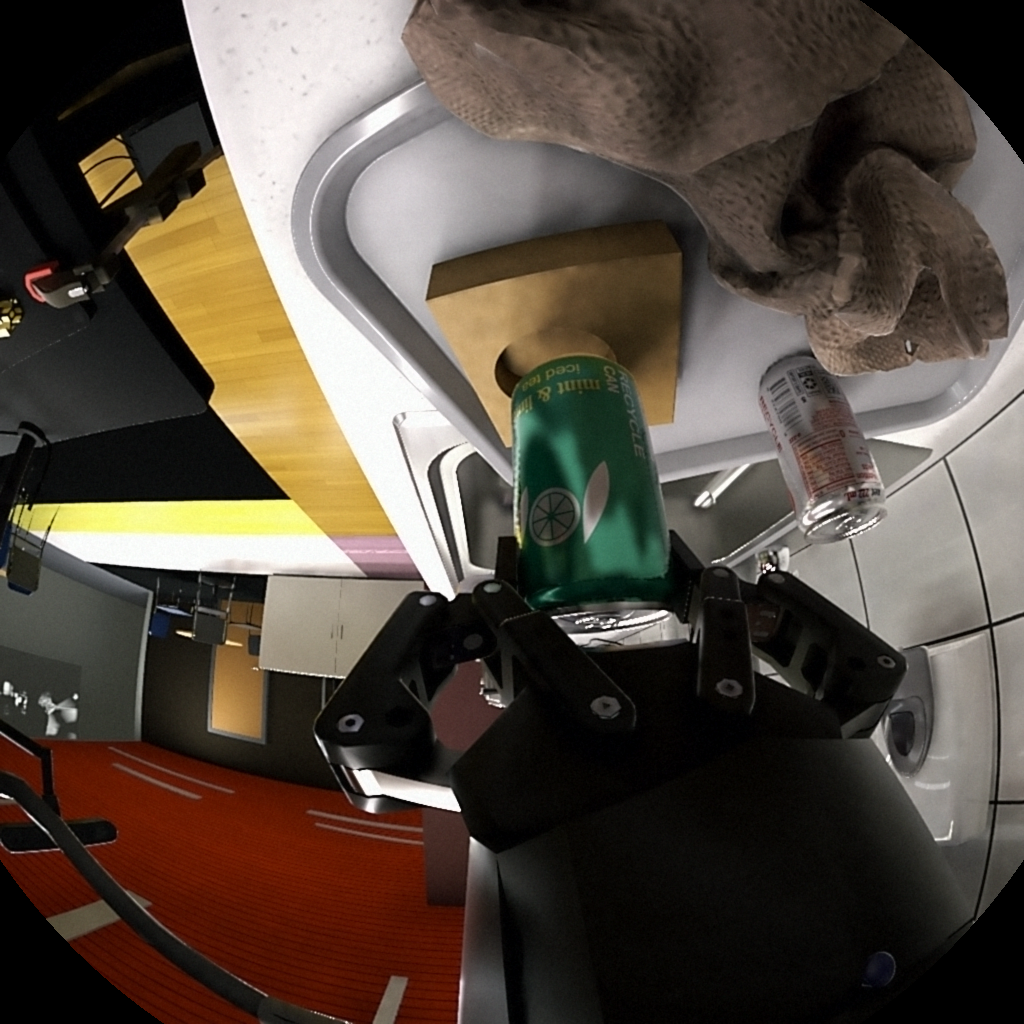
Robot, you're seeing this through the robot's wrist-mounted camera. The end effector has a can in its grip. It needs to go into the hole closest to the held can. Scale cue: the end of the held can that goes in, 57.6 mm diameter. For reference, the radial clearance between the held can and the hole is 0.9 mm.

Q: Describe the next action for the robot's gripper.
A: Shift the can 7.4 mm left and 4.9 mm to the far side. Then push it straight in.
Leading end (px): x=573, y=387
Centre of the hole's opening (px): x=556, y=372
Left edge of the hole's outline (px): x=495, y=380
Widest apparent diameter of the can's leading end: 103 px
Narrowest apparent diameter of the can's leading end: 66 px
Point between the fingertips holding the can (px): x=585, y=550
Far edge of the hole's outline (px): x=561, y=409
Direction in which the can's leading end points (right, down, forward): [-0.03, -0.92, 0.40]
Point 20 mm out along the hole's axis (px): x=559, y=404
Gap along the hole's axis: 14.2 mm
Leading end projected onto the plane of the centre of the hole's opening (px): x=570, y=364
